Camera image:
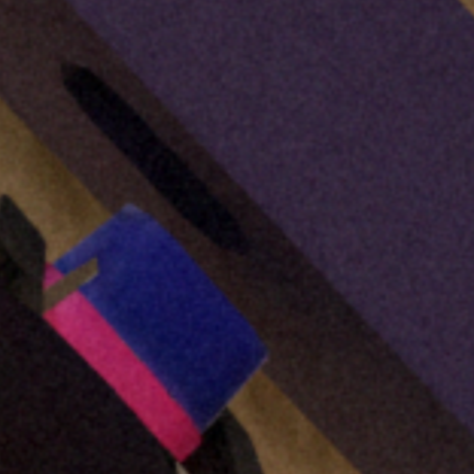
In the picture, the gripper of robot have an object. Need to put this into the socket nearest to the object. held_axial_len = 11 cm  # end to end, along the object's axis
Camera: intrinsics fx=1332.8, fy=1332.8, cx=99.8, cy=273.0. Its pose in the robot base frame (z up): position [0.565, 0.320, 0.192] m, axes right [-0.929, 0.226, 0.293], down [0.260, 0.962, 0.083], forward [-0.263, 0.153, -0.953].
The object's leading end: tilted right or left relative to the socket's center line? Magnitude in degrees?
right, 2°
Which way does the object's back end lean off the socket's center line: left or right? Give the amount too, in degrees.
left, 2°
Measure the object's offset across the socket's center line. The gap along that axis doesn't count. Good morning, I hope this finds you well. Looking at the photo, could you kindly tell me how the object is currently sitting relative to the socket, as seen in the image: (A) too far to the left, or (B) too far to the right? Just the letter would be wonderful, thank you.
B
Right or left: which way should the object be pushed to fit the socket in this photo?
It should be pushed to the left.
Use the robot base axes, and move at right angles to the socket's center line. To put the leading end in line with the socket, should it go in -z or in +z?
-z
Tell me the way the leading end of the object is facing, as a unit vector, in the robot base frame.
[-0.89, -0.46, 0.01]
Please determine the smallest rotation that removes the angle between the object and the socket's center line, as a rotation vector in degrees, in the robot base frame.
[0, -1, 2]
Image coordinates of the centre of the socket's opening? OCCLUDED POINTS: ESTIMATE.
(153,160)
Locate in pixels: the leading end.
(197,282)
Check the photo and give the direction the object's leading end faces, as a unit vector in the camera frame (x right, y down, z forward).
[0.72, -0.68, 0.15]
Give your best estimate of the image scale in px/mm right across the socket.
9.1
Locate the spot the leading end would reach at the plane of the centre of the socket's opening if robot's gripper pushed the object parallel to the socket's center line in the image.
(236,241)
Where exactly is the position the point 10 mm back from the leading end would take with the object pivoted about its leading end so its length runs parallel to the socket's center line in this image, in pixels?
(134,347)
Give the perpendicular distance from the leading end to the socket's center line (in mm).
13 mm
